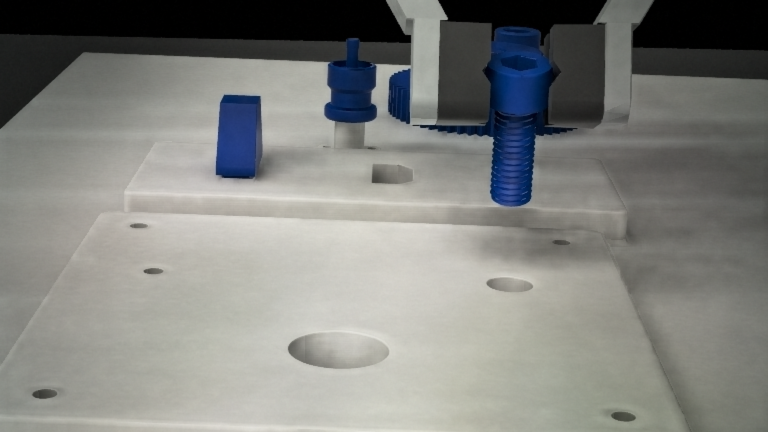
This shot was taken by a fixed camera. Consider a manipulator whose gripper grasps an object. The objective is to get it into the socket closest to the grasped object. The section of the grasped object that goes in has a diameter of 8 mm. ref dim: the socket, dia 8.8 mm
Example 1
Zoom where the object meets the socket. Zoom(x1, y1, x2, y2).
zoom(350, 50, 670, 370)
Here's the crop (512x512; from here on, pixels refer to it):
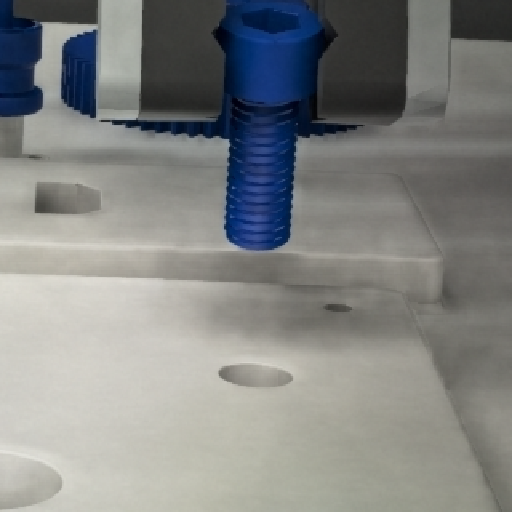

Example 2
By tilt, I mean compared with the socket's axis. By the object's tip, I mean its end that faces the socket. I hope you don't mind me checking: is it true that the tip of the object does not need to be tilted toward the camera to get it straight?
No

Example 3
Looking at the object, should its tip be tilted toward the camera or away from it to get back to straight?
toward

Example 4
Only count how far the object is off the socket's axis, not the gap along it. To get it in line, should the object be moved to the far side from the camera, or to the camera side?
To the camera side, 4.7 mm.
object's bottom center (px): (256, 235)
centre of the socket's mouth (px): (255, 374)
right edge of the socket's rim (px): (292, 376)
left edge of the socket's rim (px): (219, 371)
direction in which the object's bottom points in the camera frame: [-0.02, 0.88, 0.47]
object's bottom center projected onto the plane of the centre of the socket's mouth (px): (248, 361)
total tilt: 11.3°
